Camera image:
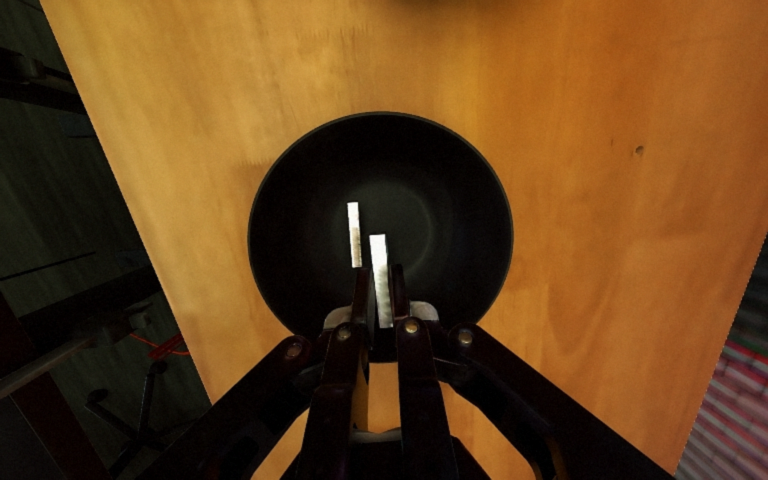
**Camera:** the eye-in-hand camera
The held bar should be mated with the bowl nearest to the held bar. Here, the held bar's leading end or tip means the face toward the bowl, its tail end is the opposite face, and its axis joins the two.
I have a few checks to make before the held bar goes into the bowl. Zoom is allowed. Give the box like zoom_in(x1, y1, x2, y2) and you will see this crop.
zoom_in(180, 0, 640, 460)
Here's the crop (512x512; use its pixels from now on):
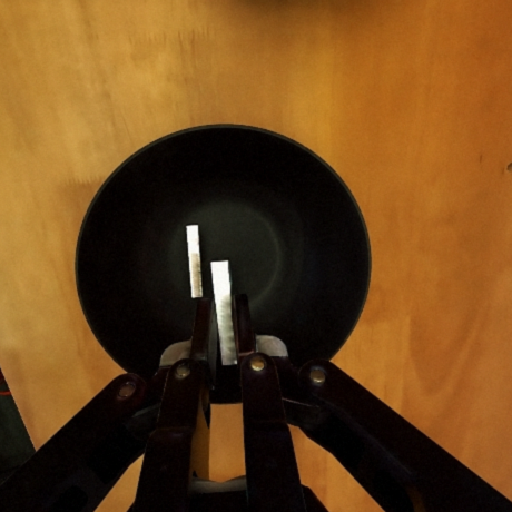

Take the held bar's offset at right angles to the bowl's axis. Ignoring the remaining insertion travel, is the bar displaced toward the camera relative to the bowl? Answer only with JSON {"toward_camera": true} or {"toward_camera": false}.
{"toward_camera": false}

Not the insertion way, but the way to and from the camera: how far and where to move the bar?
9.5 mm closer to the camera

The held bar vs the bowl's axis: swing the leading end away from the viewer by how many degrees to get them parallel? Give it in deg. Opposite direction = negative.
-8

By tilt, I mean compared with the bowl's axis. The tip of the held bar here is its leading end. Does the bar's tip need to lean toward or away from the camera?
It needs to lean toward the camera.

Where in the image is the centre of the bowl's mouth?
[227, 287]

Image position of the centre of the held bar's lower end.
[226, 307]

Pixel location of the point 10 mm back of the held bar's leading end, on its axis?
[225, 313]

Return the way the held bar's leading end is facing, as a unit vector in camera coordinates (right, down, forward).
[0.02, -0.16, 0.99]

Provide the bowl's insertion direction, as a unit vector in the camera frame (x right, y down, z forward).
[-0.05, -0.28, 0.96]

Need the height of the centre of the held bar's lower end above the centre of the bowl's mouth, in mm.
6.5 mm

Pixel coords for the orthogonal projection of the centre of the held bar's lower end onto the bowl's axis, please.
[228, 291]

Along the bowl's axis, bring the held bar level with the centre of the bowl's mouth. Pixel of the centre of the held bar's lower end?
[225, 302]
